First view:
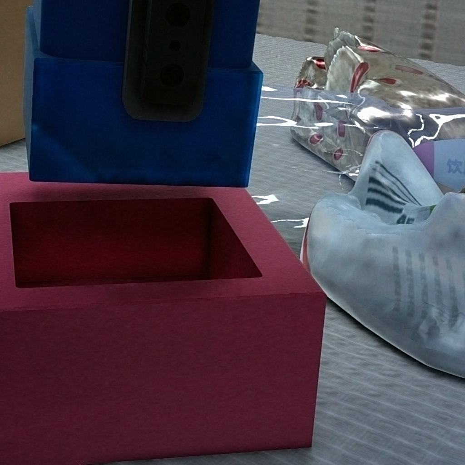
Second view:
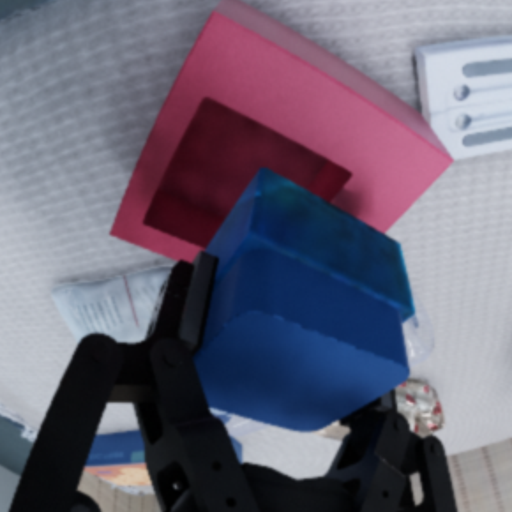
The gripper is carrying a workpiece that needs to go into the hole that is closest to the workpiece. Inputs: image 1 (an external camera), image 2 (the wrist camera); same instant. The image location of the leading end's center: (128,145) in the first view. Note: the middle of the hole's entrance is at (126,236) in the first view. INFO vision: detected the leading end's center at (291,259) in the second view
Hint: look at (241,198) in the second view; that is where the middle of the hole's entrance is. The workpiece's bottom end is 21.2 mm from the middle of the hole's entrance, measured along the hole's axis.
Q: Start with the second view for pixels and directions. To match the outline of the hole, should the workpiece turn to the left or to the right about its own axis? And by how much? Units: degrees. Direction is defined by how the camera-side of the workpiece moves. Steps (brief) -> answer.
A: Across its leading end, its midline runs from (220,225) to (352,288)
Matched to the hole, that would run from (220,226) to (353,288)
So it's rolled about 0°
So: 0°
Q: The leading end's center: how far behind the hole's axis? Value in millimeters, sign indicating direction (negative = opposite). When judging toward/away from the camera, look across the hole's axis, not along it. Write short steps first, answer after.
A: The second view: leading end at (291,259), hole at (241,198)
The first view: leading end at (128,145), hole at (126,236)
Let g be the gap along the axis, d the offset away from the second view's camera, and s the offset to the right in the second view
s ≈ 20.1 mm
In the second view it looks 23.7 mm out along the axis: 0.58 g + 0.81 d - 0.08 s = 23.7
In the first view it looks 29.2 mm out along the axis: 0.93 g + 0.23 d + 0.29 s = 29.2
Solving: g = 21.1 mm, d = 16.1 mm
So: 16.1
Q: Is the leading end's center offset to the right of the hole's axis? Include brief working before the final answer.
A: Leading end at (291,259), hole at (241,198)
Gap along the axis ≈ 21.2 mm
Pushed straight in, it lands at (288,226)
Its miss has a component of 46.4 px to the right
Scale that way ≈ 2.3 px/mm
Offset = 46.4 / 2.3 = 20.2 mm
So: Yes
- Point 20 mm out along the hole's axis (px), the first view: (128,174)
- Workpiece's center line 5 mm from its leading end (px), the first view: (129,131)
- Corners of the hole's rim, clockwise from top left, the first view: (9,202), (211,197), (264,277), (15,288)
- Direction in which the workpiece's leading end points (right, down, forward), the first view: [-0.12, 0.90, 0.41]
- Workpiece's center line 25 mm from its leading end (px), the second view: (288,306)
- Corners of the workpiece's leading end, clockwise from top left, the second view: (262,165), (402,244), (311,325), (189,273)
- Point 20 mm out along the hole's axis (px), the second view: (239,228)
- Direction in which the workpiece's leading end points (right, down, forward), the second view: [-0.01, -0.71, 0.71]
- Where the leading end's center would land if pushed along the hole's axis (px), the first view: (127,208)
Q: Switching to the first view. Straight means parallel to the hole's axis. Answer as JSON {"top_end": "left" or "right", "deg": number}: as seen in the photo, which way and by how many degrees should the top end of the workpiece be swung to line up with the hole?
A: {"top_end": "left", "deg": 3}
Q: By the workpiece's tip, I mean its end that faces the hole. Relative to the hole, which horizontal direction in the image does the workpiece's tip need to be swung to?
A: Right
